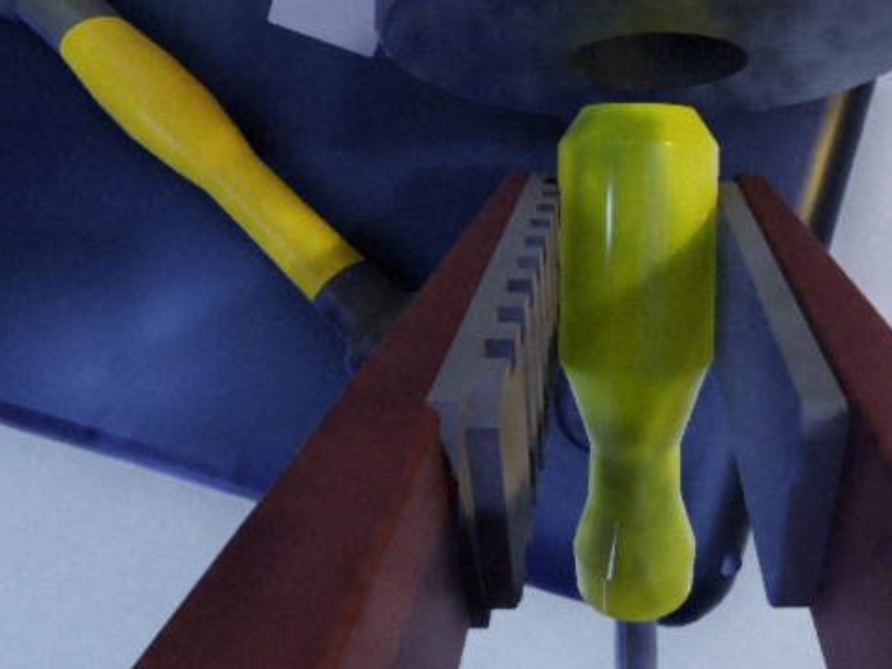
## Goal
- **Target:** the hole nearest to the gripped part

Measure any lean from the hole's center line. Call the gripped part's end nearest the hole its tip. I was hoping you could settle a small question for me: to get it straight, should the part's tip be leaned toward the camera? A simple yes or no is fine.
No
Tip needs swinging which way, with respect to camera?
Away from the camera.
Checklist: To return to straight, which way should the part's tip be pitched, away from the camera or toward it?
The tip should be pitched 7.1° away from the camera.
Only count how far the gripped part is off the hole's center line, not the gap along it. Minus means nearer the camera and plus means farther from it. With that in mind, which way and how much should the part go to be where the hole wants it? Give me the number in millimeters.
-1.7 mm
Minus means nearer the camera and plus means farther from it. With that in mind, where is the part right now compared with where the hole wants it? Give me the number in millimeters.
+1.7 mm
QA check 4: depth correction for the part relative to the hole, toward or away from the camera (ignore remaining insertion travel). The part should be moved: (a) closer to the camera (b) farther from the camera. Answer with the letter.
a
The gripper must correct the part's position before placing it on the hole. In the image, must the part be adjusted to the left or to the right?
To the right
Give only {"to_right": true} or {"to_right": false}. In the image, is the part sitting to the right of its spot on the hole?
{"to_right": false}
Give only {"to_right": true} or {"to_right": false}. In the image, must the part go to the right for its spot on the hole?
{"to_right": true}
